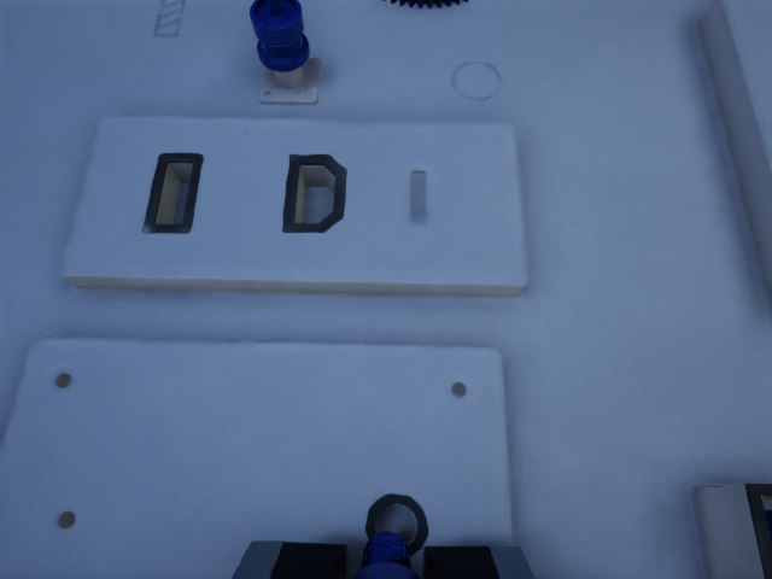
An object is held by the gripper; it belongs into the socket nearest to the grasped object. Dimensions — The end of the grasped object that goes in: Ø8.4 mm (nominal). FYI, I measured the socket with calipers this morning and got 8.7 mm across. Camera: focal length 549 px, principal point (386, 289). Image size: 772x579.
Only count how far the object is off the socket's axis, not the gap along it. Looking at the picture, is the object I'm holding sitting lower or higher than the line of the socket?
lower

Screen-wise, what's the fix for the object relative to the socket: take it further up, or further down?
Take it further up on the screen.

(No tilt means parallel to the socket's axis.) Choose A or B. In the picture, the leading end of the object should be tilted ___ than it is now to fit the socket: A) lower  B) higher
A

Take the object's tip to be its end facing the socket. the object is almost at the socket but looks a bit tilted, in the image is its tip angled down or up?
its tip is angled up.

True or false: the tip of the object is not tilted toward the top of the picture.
False

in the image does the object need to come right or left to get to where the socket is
right

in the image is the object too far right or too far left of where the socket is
too far left
